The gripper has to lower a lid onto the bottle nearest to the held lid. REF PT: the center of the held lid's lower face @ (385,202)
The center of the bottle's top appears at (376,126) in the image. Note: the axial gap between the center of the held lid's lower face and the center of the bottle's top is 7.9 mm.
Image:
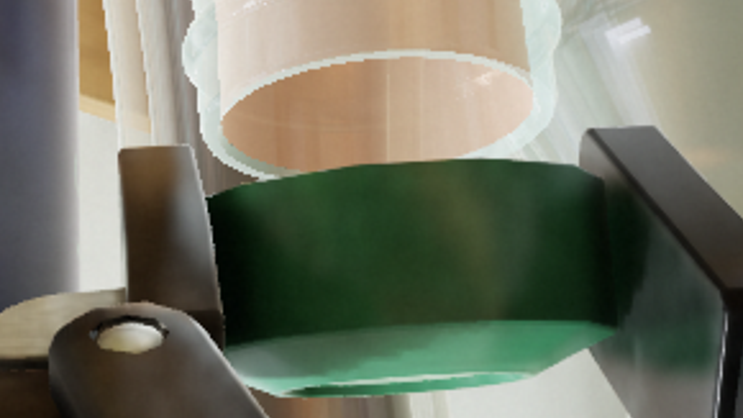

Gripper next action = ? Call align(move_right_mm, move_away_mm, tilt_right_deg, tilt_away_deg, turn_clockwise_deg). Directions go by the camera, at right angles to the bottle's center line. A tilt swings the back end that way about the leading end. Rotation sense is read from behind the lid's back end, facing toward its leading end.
align(-0.1, -0.3, 0, -10, 0)
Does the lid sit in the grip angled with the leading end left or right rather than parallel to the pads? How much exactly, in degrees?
left, 1°
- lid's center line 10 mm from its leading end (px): (395,306)
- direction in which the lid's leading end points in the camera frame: [-0.06, -0.97, 0.23]
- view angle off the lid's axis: 80°
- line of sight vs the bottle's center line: 67°
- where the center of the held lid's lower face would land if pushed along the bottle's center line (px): (378,127)
